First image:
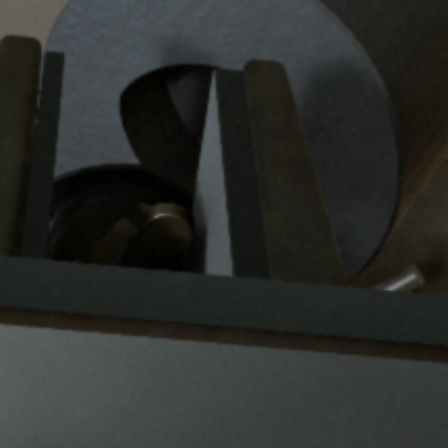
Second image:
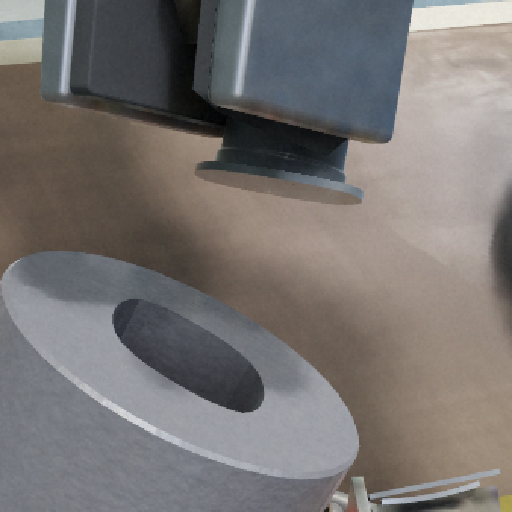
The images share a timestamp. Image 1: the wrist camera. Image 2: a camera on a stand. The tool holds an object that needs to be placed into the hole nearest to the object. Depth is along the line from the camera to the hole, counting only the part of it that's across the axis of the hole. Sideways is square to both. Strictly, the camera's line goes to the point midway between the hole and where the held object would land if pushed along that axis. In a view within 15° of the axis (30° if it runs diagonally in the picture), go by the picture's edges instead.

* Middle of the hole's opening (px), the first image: [208, 143]
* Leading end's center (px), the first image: [120, 235]
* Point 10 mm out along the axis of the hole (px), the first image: [174, 177]
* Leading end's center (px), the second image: [276, 187]
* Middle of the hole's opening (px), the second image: [189, 353]
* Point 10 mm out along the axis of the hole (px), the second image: [223, 288]
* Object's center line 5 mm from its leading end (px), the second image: [284, 147]
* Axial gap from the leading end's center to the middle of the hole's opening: 25 mm
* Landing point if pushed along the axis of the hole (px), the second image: [189, 352]
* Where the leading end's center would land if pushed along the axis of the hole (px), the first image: [209, 145]
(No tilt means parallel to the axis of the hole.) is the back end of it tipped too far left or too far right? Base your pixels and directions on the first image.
right
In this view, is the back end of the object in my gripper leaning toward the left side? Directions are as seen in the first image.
No
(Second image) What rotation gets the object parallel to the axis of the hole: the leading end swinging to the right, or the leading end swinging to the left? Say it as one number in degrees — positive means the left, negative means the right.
17
